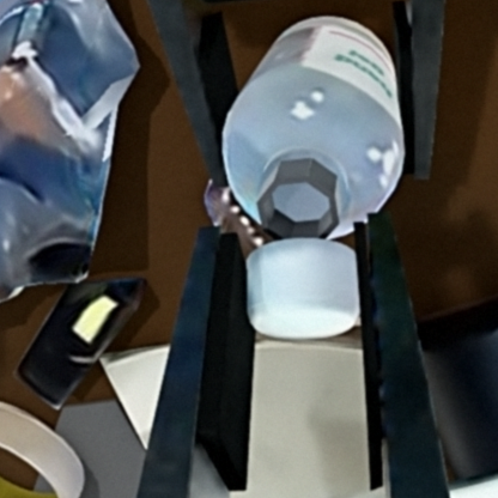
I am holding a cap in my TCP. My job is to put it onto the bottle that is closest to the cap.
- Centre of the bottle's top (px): (298, 213)
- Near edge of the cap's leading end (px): (315, 238)
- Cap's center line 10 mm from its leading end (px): (303, 310)
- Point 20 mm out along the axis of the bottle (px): (286, 267)
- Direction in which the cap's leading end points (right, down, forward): [-0.01, -0.92, 0.40]
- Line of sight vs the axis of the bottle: 29°
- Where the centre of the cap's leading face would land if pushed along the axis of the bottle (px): (305, 244)

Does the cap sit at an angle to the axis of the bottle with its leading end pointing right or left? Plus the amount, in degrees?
12° left

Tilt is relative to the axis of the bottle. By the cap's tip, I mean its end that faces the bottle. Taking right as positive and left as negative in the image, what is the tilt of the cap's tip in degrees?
-12°

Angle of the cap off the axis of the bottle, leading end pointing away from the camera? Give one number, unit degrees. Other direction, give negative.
-33

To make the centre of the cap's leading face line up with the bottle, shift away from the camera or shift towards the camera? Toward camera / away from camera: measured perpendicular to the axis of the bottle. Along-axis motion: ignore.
Towards
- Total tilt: 34°
